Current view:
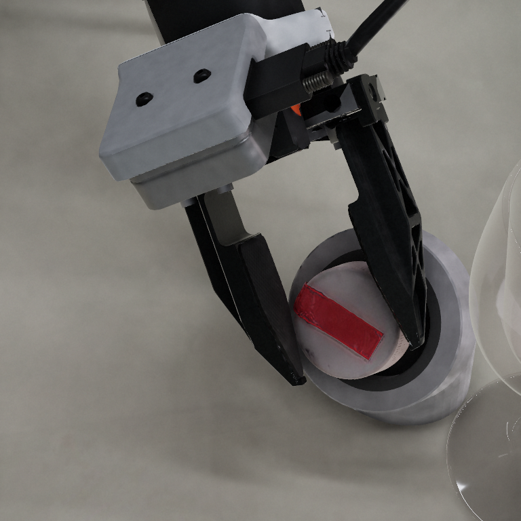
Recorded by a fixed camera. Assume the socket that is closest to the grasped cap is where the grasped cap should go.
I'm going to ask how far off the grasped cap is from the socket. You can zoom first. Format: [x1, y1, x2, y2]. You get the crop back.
[240, 220, 480, 460]
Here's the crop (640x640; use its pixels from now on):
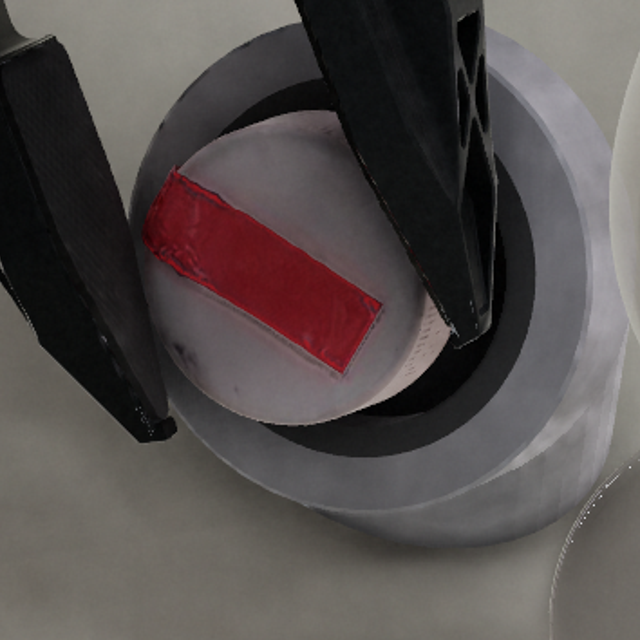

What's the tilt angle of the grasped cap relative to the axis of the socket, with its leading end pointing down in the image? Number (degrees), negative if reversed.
-1

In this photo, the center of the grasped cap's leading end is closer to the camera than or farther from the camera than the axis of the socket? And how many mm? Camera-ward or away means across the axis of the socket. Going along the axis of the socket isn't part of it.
0.7 mm farther

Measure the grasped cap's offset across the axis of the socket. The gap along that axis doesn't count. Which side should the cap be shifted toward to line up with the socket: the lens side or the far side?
the lens side

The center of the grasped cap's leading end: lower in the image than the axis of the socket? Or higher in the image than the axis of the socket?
higher
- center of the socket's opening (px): (352, 266)
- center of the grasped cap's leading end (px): (321, 261)
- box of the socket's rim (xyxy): [205, 107, 505, 427]
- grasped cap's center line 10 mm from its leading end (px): (293, 271)
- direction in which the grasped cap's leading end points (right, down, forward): [0.41, -0.10, 0.91]
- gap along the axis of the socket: 7.7 mm
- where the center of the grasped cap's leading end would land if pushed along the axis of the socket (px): (343, 254)
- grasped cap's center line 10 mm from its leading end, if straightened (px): (293, 270)
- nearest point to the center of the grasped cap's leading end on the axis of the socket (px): (331, 273)
